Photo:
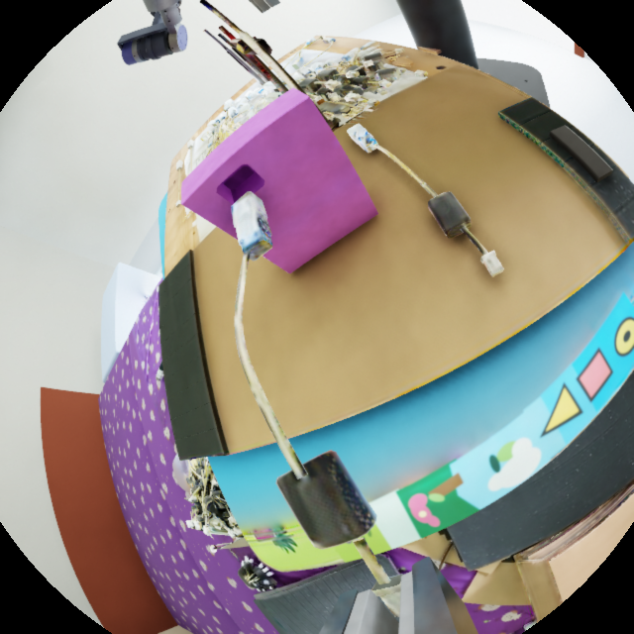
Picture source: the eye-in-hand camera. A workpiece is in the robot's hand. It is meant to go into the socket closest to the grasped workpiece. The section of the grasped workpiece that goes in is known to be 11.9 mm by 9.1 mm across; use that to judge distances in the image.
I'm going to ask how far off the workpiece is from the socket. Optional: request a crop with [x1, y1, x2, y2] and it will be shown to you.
[180, 130, 310, 260]
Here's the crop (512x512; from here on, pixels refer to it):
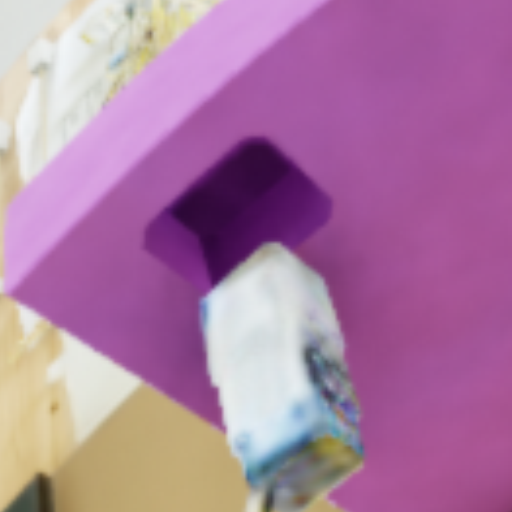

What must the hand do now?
Move the workpiece 5.7 mm toward the viewer. Then guide it straight in.

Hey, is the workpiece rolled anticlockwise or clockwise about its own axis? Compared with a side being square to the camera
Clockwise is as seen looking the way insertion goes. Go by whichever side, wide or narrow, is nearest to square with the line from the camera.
Anticlockwise
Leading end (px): (259, 290)
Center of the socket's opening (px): (238, 222)
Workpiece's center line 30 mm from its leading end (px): (315, 475)
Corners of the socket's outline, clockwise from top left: (131, 239), (255, 127), (343, 209), (224, 309)
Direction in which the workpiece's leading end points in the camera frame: [-0.34, -0.82, 0.45]
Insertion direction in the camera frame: [-0.36, -0.83, 0.43]
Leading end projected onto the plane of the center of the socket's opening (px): (250, 263)
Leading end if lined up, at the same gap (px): (247, 249)
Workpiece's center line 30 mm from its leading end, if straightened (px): (322, 479)
